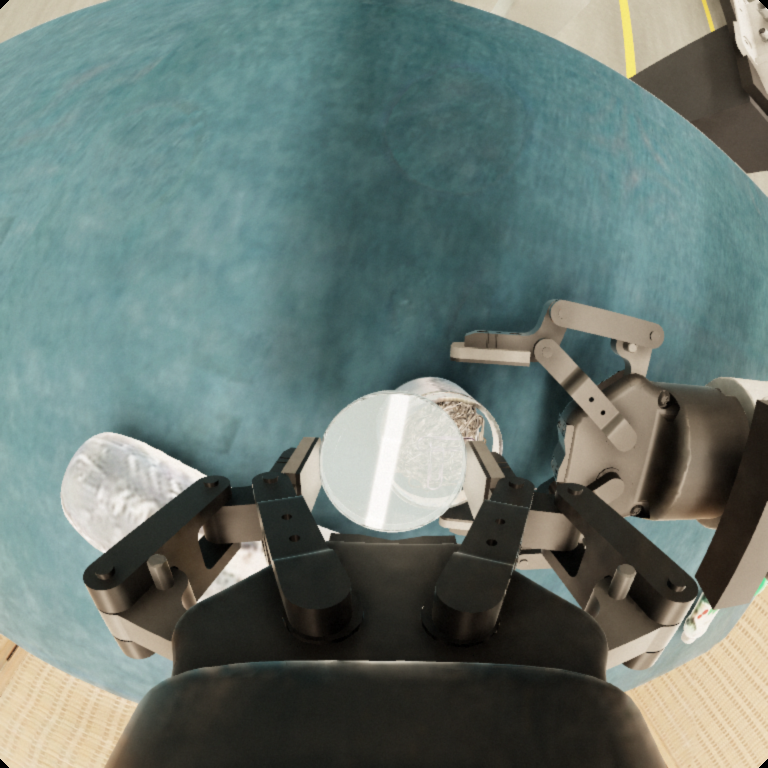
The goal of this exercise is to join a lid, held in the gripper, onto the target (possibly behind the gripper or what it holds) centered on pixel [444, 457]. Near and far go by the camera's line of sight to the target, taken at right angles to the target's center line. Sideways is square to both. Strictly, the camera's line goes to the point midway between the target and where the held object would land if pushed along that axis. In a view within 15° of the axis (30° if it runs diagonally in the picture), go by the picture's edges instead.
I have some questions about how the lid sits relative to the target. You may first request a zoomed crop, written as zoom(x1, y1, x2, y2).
zoom(200, 280, 540, 620)
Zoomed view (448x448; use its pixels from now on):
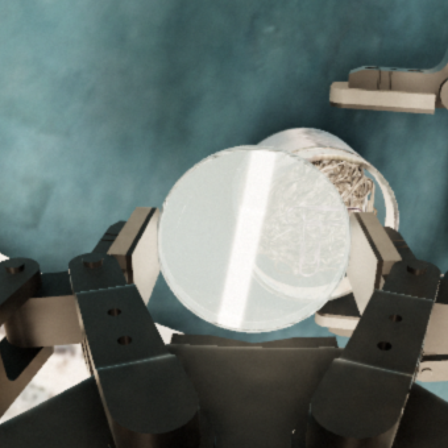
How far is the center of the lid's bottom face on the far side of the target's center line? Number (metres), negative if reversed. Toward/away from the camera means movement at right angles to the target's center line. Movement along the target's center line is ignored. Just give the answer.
-0.0123
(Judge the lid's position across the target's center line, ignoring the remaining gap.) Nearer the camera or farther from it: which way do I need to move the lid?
Farther from it.
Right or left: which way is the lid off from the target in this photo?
It's off to the left.
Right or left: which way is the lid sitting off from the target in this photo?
left
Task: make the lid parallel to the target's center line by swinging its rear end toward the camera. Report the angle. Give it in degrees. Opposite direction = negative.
-10
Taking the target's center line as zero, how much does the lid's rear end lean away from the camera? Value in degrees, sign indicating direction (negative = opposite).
-10
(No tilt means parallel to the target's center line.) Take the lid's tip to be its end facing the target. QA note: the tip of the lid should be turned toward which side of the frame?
Left
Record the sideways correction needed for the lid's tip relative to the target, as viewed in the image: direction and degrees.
Left, 4°
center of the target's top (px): [322, 233]
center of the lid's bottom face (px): [253, 239]
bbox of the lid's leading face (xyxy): [160, 145, 347, 322]
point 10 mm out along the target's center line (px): [330, 246]
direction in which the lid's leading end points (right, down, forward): [0.02, -0.12, 0.99]
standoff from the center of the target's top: 0.0066 m
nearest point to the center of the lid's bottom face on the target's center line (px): [327, 242]
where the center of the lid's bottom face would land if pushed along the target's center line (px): [251, 230]
